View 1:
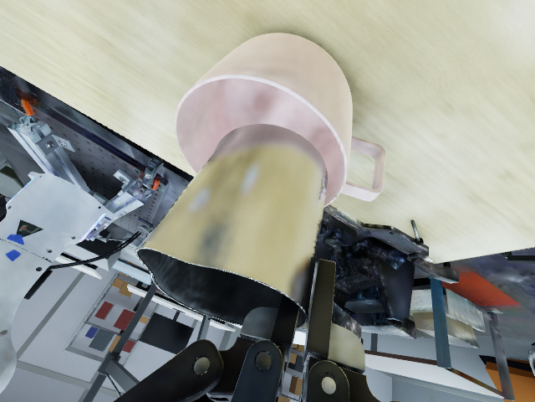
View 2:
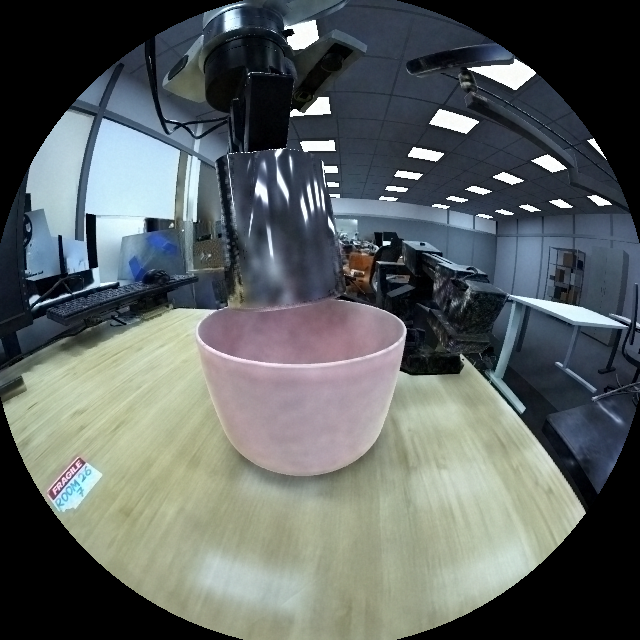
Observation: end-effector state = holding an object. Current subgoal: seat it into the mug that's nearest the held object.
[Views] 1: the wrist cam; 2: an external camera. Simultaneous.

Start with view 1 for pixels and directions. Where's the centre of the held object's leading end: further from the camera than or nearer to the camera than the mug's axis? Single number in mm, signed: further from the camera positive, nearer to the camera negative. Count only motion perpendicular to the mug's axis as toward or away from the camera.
-8.6
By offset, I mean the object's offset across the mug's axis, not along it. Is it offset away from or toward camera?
Toward
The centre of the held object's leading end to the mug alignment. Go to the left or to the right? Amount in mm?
11.0 mm left
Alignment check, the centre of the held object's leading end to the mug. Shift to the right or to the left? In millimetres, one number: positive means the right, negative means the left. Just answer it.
-11.0
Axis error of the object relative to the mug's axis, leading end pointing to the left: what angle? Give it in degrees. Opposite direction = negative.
3
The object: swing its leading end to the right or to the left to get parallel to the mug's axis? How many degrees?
3 degrees right
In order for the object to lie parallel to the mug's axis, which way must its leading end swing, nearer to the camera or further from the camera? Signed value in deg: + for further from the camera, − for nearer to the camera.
-8
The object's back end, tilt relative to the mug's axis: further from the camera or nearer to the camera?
nearer
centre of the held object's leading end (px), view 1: [269, 174]
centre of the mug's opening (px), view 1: [255, 165]
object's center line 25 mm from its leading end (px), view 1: [260, 202]
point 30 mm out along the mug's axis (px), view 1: [240, 197]
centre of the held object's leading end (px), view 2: [287, 298]
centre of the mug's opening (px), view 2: [300, 318]
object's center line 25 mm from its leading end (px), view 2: [282, 260]
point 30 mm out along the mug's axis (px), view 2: [301, 268]
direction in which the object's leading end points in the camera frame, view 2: [0.12, 0.96, 0.25]
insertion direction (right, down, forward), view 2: [-0.02, 0.96, 0.29]
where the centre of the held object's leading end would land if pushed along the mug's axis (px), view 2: [287, 313]
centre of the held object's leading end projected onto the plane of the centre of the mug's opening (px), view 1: [273, 164]
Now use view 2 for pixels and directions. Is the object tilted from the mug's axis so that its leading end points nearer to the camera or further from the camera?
nearer
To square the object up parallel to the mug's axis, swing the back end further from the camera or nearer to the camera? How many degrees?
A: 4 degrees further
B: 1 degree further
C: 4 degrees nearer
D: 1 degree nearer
C
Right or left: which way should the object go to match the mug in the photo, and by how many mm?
Right, 8.3 mm
